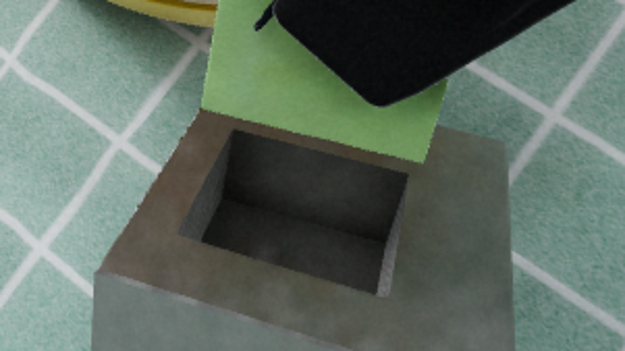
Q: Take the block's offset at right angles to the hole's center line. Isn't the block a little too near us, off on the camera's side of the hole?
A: Yes
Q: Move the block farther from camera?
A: Yes
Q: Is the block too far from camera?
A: No
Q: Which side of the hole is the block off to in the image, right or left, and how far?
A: Left, 1.1 mm
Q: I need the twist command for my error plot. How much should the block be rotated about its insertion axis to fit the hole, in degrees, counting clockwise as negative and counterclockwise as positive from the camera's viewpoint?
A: -4°
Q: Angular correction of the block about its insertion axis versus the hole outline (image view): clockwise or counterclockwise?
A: clockwise
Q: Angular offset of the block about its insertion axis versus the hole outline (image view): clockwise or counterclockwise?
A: counterclockwise
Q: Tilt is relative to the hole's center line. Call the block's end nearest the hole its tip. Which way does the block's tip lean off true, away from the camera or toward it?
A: Toward
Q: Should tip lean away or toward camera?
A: away
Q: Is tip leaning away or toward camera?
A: toward
